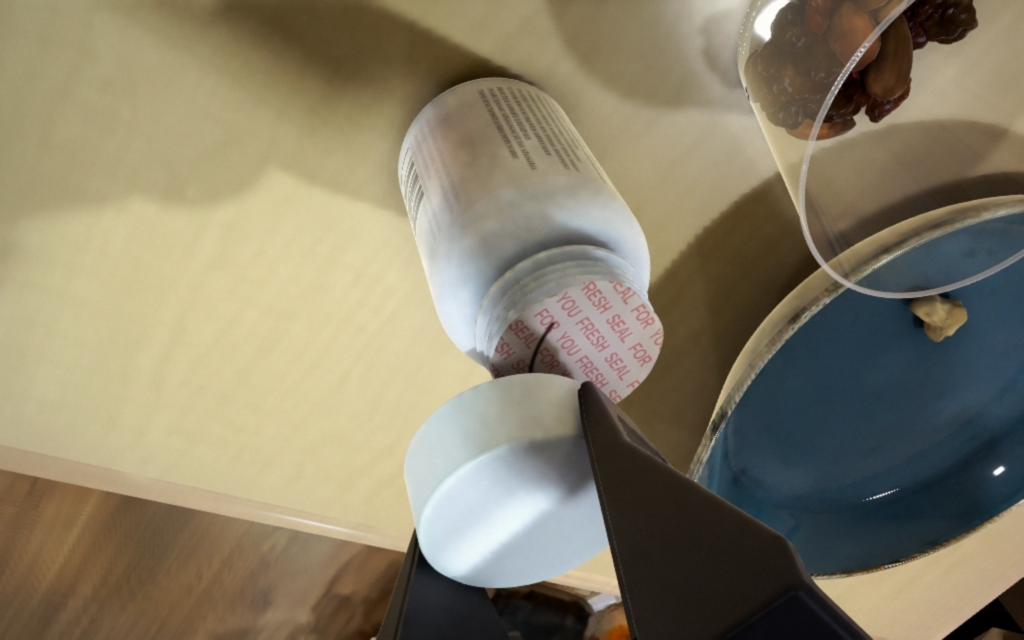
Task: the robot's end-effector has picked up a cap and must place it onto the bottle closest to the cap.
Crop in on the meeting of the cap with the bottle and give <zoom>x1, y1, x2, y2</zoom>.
<zoom>370, 170, 840, 640</zoom>
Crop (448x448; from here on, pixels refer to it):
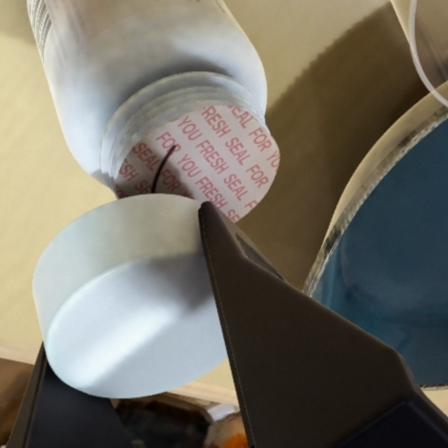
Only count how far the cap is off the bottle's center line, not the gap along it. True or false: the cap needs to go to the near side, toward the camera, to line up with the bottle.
True
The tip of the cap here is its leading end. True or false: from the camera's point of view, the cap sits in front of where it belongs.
False
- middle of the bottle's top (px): [201, 179]
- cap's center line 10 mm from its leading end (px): [146, 305]
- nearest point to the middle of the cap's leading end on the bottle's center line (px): [213, 204]
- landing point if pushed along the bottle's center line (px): [125, 244]
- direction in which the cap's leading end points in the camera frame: [-0.25, -0.61, 0.76]
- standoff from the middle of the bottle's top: 8.1 mm
